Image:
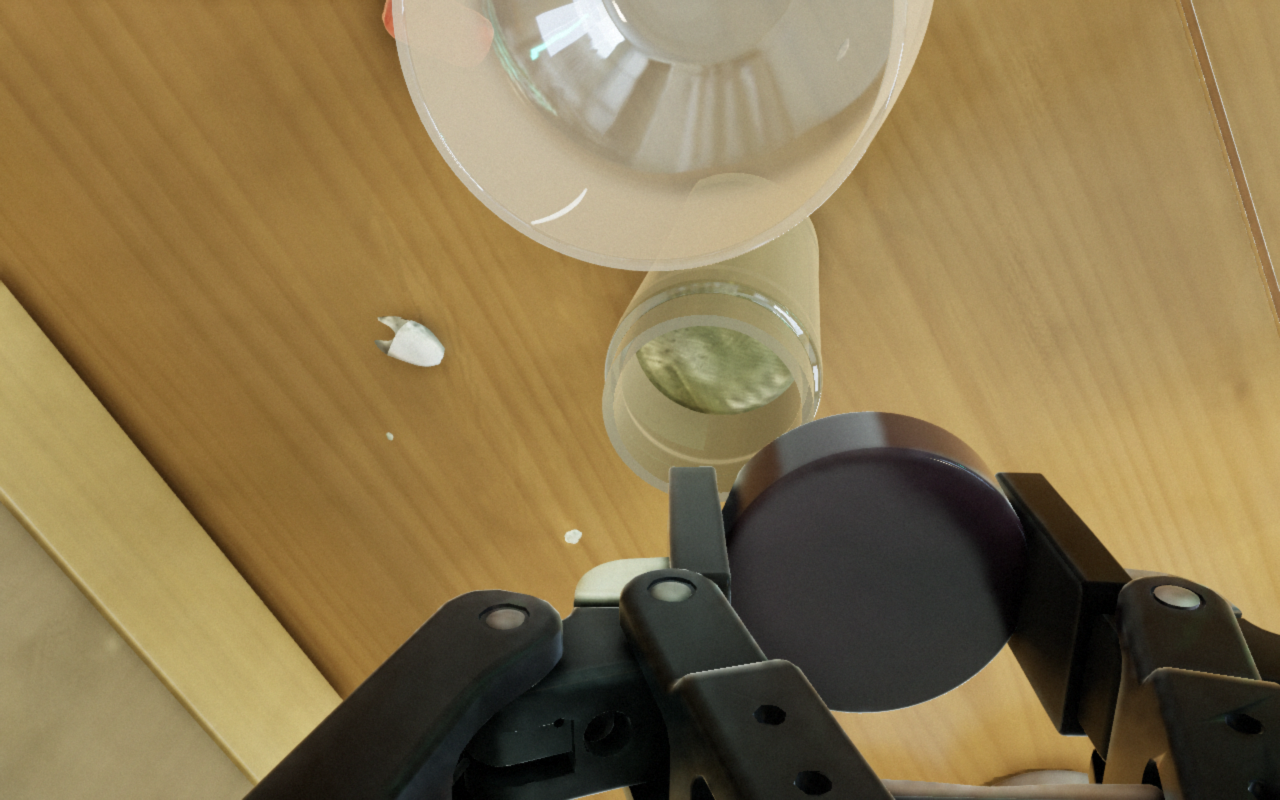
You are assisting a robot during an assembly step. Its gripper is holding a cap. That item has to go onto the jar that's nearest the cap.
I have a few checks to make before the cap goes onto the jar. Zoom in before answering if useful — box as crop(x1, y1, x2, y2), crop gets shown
crop(490, 10, 1280, 800)
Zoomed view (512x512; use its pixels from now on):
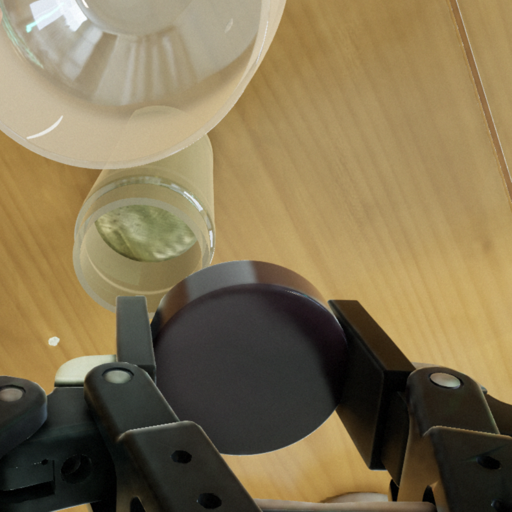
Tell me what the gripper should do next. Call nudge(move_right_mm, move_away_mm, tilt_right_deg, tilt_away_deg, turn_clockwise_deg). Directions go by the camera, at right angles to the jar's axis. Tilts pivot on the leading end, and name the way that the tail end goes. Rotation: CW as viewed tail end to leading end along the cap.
nudge(-25.5, -1.8, -7, 3, 0)
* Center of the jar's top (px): (140, 260)
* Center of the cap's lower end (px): (238, 346)
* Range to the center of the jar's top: 19.3 cm
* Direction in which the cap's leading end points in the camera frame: [0.02, -0.41, 0.91]
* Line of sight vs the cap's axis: 33°
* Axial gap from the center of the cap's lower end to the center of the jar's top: 35.9 mm
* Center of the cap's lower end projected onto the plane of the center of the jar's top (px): (232, 271)
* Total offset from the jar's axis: 25.6 mm
